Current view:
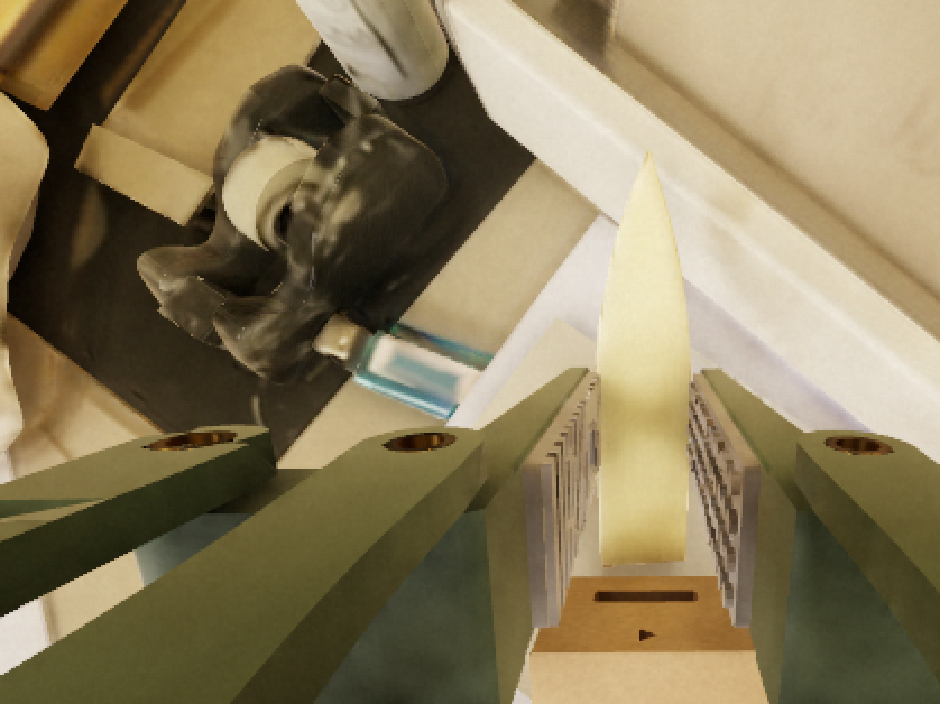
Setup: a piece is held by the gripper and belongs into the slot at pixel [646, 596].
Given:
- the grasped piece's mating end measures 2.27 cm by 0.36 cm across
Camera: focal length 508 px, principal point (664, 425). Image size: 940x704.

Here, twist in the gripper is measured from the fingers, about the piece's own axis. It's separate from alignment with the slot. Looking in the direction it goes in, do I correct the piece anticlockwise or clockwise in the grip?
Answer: clockwise

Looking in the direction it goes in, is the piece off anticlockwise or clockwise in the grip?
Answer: anticlockwise

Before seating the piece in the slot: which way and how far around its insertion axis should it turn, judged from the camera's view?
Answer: clockwise 9°

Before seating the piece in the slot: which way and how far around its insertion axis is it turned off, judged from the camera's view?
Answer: counterclockwise 9°

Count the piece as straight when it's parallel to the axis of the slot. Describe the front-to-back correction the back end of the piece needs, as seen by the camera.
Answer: Leaning away from the camera

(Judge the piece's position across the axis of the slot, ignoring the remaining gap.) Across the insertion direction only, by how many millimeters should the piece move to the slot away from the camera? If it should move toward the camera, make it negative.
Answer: -16.4 mm
